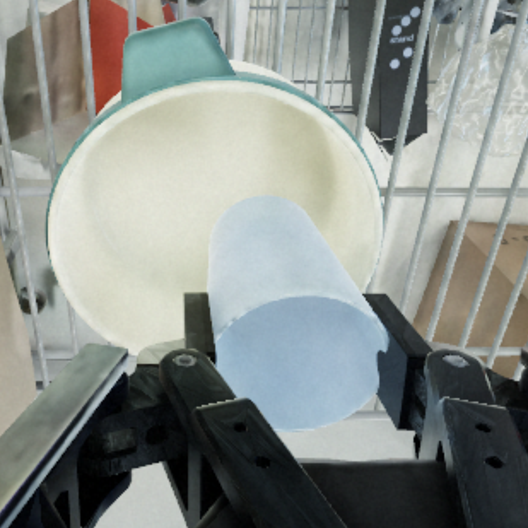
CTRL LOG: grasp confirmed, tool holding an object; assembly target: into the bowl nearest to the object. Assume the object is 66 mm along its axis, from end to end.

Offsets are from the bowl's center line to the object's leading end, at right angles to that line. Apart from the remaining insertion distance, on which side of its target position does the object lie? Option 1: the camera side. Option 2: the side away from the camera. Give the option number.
1
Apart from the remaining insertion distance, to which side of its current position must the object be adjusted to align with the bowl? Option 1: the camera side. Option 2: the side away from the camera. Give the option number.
2
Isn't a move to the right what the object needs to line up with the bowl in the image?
No
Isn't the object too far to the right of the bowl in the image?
Yes
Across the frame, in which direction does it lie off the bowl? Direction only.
right
